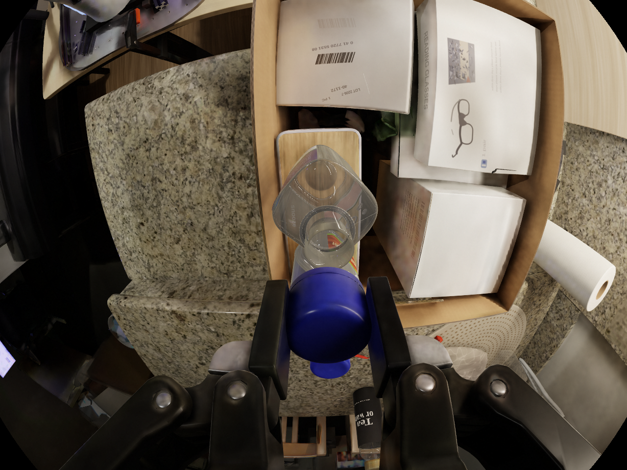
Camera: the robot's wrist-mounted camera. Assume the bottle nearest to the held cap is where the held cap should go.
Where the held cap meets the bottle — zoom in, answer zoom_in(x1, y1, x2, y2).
zoom_in(230, 220, 410, 400)
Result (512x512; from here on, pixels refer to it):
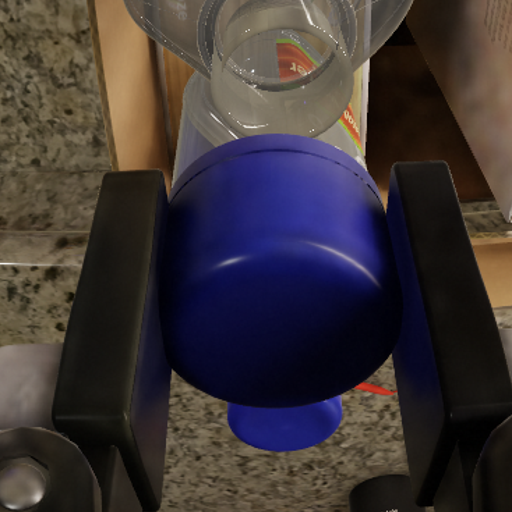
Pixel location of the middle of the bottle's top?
(282, 85)
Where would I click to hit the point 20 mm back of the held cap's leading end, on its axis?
(277, 330)
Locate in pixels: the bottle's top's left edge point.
(210, 91)
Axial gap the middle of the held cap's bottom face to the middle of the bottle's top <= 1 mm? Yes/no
No
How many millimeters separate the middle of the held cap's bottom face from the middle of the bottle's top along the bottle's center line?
33.2 mm
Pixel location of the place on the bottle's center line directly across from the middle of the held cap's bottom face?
(295, 203)
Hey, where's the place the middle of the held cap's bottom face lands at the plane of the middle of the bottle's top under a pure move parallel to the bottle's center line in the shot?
(266, 104)
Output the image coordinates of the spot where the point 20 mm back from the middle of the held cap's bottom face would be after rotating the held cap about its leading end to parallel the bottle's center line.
(280, 333)
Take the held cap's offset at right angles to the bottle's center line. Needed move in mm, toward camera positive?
3.6 mm
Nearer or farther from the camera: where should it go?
nearer
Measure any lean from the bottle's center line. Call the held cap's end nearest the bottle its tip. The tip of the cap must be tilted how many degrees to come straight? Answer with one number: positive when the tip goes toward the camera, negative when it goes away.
+2°
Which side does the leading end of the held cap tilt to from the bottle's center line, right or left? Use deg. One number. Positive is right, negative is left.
1
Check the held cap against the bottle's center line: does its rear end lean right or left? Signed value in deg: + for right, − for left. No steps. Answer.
-1
